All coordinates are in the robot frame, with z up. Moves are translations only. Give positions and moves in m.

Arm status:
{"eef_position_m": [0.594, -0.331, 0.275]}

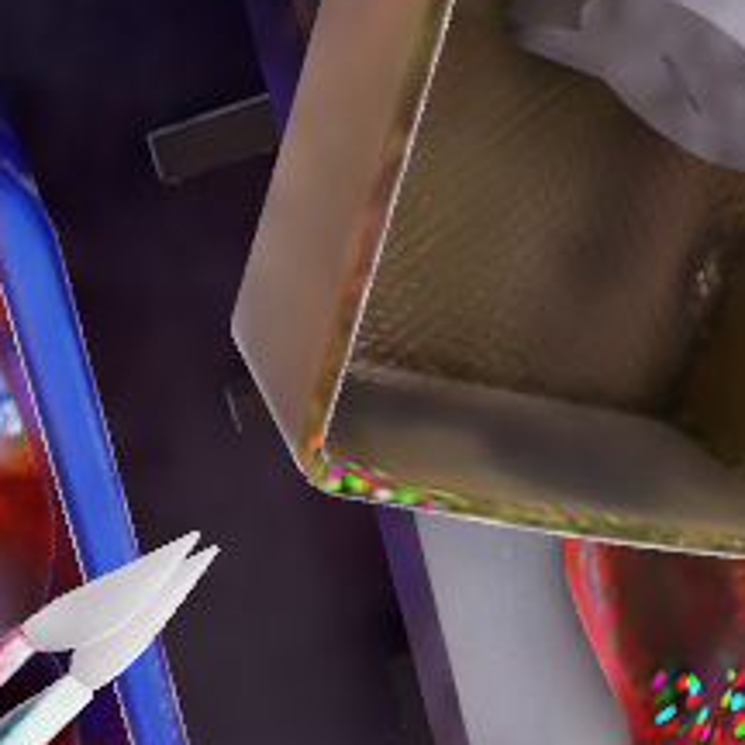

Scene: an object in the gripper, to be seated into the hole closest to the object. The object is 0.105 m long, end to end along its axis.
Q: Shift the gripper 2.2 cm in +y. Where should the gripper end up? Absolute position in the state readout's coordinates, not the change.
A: [0.594, -0.309, 0.275]
